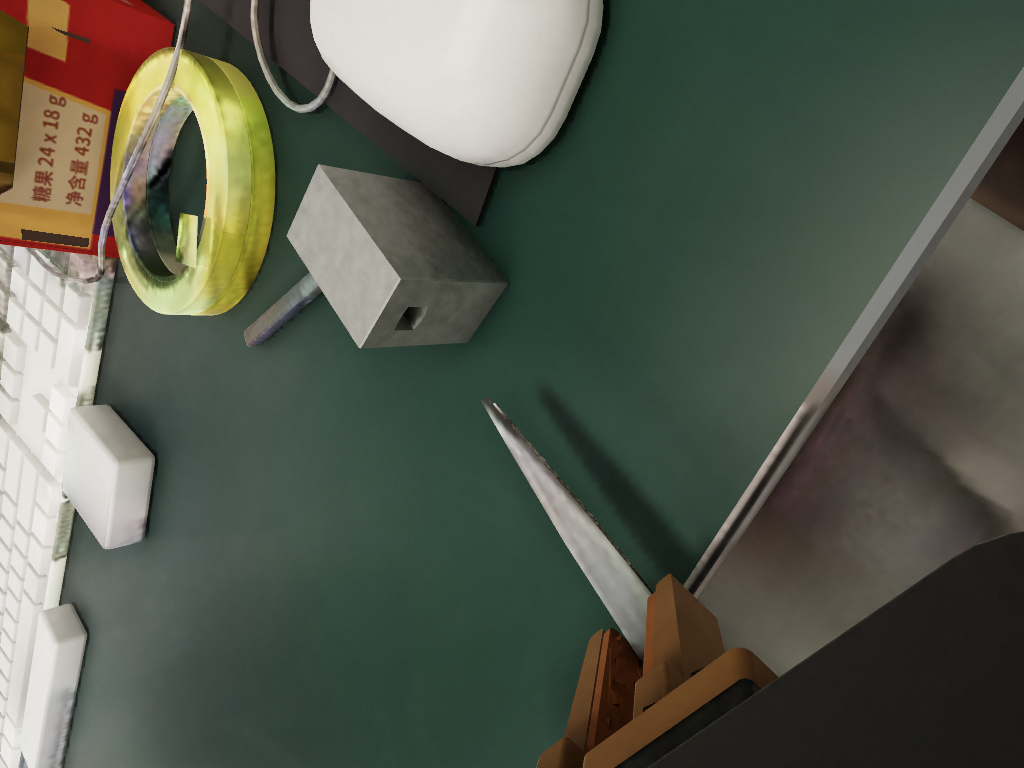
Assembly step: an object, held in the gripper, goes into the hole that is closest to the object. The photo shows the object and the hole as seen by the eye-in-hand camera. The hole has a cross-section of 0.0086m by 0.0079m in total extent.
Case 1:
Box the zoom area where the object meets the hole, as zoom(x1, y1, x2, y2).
zoom(280, 250, 580, 550)
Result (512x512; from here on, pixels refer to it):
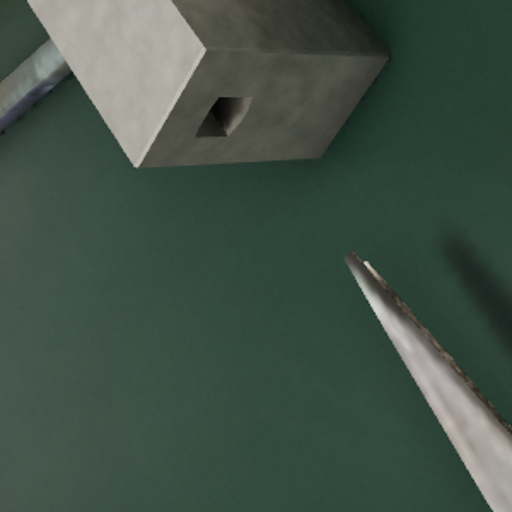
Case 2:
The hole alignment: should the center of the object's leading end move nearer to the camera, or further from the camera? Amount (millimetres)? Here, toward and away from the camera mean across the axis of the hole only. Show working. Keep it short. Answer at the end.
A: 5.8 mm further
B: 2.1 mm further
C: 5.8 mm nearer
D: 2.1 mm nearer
Leading end at (356, 259), hole at (225, 117)
Gap along the axis ≈ 31.5 mm
Pushed straight in, it lands at (248, 109)
Its miss has a component of 7.3 px further from the camera
Scale that way ≈ 3.46 px/mm
Offset = 7.3 / 3.46 = 2.1 mm
So: D
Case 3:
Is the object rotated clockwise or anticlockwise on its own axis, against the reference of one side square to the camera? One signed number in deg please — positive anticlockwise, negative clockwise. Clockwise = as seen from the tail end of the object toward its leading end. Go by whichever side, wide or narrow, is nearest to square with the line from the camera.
9
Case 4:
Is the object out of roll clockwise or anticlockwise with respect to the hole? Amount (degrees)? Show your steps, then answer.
Across its leading end, its midline runs from (351, 263) to (361, 256)
Matched to the hole, that would run from (353, 263) to (359, 255)
So it's rolled about 28° clockwise
So: clockwise, 28°
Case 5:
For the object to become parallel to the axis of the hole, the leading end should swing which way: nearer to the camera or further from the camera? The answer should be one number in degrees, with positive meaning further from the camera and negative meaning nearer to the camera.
-1
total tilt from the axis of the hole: 1°
